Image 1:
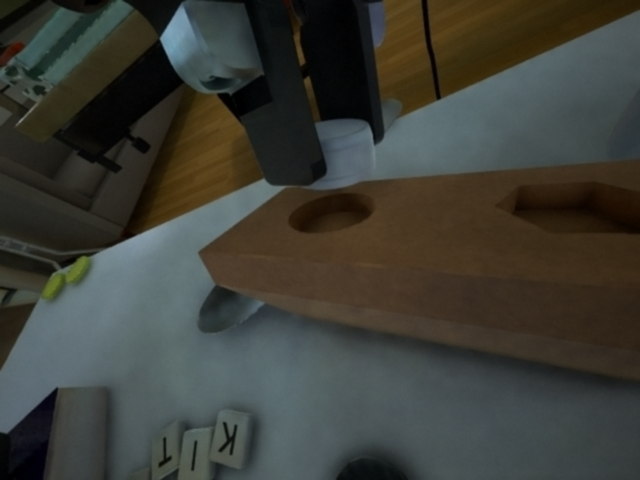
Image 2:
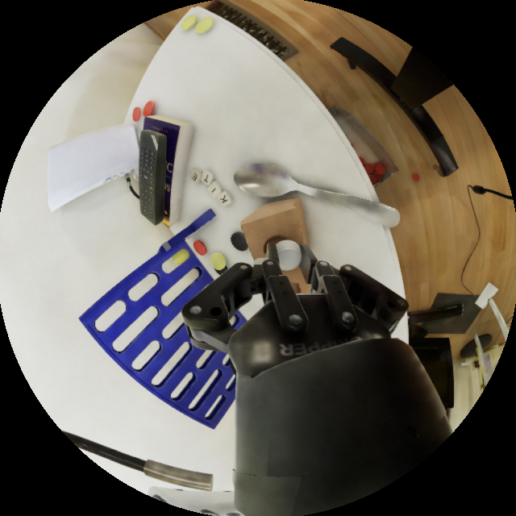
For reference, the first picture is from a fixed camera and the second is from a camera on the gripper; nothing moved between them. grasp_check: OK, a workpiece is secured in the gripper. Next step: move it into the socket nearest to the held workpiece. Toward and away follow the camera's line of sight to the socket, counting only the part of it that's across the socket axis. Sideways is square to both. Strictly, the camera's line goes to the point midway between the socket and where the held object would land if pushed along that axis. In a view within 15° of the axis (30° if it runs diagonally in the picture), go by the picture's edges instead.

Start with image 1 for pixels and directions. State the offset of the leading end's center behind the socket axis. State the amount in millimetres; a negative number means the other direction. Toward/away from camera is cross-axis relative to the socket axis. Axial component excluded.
5.5
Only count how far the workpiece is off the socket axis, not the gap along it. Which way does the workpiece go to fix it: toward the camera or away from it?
Toward the camera, 5.5 mm.
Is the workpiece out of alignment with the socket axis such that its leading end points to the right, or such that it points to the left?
Left
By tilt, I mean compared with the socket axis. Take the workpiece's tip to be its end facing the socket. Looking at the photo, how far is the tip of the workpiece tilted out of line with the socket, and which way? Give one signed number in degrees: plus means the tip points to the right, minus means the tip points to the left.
-3.7°
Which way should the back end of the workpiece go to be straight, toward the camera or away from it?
Away from the camera, by 7.5°.
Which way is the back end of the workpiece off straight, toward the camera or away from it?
Toward the camera, by 7.5°.
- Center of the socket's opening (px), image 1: [331, 210]
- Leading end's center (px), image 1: [332, 170]
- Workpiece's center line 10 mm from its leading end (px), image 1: [328, 139]
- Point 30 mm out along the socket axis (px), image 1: [310, 112]
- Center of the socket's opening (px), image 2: [277, 248]
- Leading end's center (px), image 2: [286, 252]
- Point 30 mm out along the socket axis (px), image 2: [283, 263]
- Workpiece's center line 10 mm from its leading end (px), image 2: [287, 258]
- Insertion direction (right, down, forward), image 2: [-0.06, -0.49, 0.87]
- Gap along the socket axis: 11.6 mm
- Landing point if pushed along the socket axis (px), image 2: [283, 247]
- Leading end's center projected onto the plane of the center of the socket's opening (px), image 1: [338, 202]
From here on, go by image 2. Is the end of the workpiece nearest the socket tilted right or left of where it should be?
right
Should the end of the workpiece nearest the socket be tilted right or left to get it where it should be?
left
